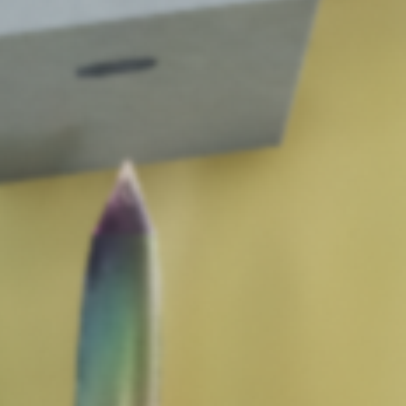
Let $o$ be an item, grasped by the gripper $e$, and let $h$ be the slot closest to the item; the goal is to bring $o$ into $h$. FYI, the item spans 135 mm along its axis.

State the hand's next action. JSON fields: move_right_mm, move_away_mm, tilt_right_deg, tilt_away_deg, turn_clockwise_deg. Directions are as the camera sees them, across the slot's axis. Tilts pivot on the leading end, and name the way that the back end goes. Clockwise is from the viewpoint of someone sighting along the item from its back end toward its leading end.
{"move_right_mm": 0.3, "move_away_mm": -3.9, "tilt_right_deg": 10, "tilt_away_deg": 1, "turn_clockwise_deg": 0}
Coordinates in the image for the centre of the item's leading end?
(127, 160)
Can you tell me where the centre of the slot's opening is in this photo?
(115, 67)
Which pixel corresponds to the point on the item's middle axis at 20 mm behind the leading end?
(122, 260)
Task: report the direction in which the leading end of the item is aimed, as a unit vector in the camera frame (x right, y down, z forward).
[0.04, -0.97, 0.22]
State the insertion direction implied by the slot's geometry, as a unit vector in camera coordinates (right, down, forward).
[-0.13, -0.97, 0.21]
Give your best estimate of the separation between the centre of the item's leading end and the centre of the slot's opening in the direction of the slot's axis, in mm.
16.9
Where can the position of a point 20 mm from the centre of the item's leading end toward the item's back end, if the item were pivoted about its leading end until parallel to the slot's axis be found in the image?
(141, 260)
